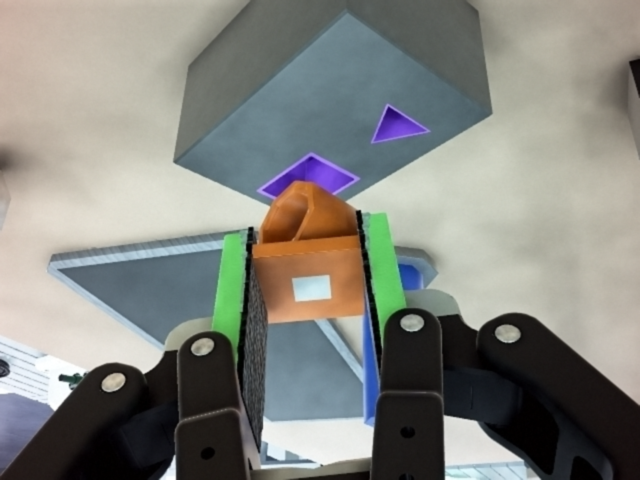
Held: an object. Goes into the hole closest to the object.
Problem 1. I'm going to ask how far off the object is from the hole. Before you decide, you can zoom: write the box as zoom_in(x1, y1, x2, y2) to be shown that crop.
zoom_in(100, 10, 440, 350)
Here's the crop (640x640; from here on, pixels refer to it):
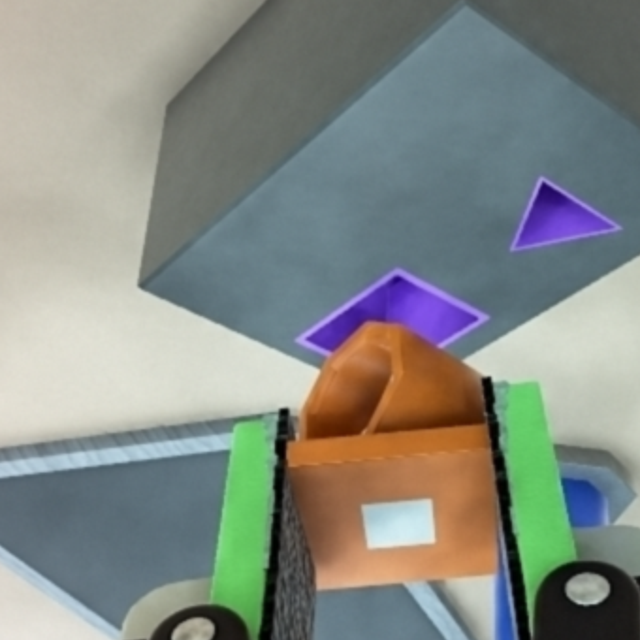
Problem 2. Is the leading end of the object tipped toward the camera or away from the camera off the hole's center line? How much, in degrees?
14.8 degrees away
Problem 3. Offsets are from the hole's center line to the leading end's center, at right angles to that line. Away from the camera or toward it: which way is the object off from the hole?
toward
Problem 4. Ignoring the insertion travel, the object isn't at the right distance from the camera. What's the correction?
Move it farther from the camera.
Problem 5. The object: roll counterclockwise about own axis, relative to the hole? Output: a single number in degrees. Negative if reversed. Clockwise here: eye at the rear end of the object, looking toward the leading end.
-0.8
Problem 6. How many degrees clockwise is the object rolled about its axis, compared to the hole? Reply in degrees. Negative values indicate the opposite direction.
0.8
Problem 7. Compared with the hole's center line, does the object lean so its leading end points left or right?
Left
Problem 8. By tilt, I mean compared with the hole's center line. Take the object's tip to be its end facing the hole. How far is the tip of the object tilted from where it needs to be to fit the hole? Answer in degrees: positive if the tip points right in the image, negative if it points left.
-3.9°
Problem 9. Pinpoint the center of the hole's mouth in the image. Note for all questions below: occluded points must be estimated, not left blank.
[390, 329]
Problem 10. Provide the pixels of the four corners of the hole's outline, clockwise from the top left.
[303, 339], [396, 274], [480, 318], [385, 377]
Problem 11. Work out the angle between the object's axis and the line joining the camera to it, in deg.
42.9
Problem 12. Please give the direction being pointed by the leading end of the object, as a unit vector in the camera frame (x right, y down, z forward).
[-0.06, -0.72, 0.69]
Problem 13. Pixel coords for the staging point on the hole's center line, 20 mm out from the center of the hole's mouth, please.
[386, 429]
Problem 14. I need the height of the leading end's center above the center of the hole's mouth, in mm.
13
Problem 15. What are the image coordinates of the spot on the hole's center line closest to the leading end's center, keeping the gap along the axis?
[388, 392]
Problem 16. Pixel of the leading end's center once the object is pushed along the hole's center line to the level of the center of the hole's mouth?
[391, 300]
